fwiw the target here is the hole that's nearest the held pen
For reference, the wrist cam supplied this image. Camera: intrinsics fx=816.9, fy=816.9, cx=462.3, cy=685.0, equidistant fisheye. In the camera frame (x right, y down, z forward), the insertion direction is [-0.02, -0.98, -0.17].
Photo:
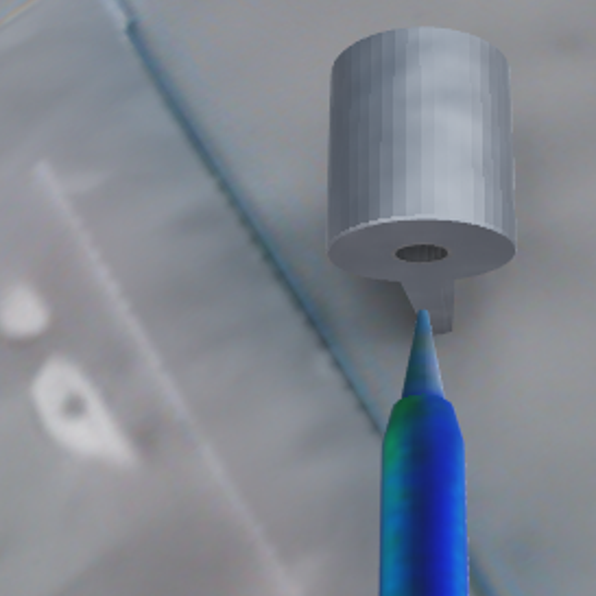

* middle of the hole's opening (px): (421, 253)
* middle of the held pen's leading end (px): (422, 312)
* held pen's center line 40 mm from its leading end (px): (423, 550)
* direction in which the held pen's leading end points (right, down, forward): [-0.02, -0.97, 0.25]
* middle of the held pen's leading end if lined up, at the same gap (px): (422, 323)
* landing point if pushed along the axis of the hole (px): (422, 239)
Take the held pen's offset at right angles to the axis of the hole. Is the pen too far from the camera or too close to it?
Too close to the camera, by 6.5 mm.
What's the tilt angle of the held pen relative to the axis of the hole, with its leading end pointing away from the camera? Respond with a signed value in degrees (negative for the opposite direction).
24
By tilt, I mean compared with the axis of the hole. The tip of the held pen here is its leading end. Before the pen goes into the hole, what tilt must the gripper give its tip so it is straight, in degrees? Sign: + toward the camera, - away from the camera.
+24°
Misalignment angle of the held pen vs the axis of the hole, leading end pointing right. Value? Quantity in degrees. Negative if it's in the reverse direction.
1
